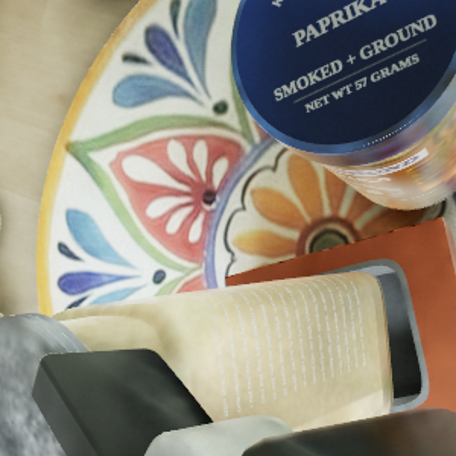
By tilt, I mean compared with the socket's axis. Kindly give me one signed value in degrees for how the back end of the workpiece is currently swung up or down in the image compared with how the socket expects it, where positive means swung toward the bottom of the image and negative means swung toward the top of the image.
+7.0°
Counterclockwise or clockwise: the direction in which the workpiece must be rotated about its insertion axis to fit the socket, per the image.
counterclockwise
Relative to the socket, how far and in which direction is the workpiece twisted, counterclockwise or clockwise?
It's twisted 8.9° clockwise.
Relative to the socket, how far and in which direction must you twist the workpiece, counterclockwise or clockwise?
Twist it 8.9° counterclockwise.
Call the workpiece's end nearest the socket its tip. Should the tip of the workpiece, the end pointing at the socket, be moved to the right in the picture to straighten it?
No
